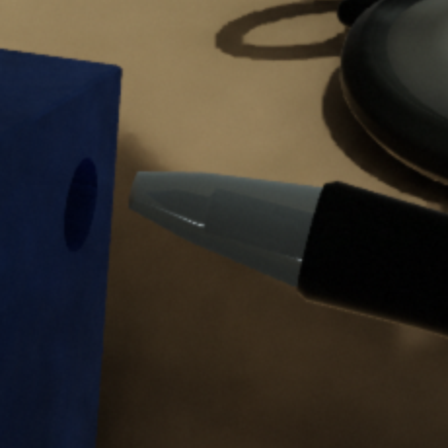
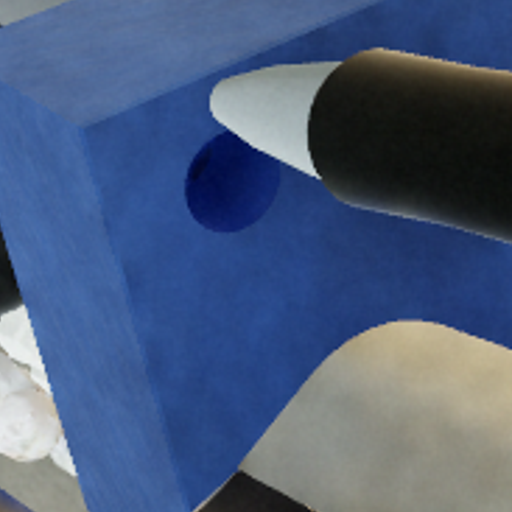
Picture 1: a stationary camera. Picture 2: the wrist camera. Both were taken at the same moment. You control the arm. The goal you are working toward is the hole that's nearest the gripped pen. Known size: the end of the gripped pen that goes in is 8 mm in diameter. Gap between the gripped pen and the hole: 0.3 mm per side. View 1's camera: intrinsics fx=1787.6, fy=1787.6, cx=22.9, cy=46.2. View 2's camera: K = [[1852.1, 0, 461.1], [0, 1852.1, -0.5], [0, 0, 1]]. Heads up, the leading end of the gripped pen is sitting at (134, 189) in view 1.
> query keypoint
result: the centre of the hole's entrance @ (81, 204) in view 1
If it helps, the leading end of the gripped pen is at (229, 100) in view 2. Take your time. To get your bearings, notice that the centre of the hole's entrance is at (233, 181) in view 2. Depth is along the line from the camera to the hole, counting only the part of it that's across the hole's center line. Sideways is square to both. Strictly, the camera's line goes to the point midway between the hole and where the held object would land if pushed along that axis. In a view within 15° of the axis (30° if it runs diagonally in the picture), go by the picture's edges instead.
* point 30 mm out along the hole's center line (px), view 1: (413, 262)
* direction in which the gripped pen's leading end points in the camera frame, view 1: [-0.94, -0.24, 0.24]
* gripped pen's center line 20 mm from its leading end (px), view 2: (391, 132)
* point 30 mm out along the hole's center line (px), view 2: (448, 300)
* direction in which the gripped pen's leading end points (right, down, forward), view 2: [-0.66, -0.07, 0.75]
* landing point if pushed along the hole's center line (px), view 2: (213, 93)
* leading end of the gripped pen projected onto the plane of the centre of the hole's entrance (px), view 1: (108, 185)
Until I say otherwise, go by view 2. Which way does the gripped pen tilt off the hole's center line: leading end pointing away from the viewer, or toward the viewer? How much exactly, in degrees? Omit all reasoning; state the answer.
toward, 1°
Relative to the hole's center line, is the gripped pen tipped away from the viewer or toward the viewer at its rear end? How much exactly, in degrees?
away, 1°
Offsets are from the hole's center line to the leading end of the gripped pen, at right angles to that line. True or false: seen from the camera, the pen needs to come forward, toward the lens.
False
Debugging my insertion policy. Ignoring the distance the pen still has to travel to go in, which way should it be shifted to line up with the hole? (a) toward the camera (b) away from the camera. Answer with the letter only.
b
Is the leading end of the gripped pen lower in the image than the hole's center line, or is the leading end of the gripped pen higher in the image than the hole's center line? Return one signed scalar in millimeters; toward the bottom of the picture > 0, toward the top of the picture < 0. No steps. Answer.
-5.4
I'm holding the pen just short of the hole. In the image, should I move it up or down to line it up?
down
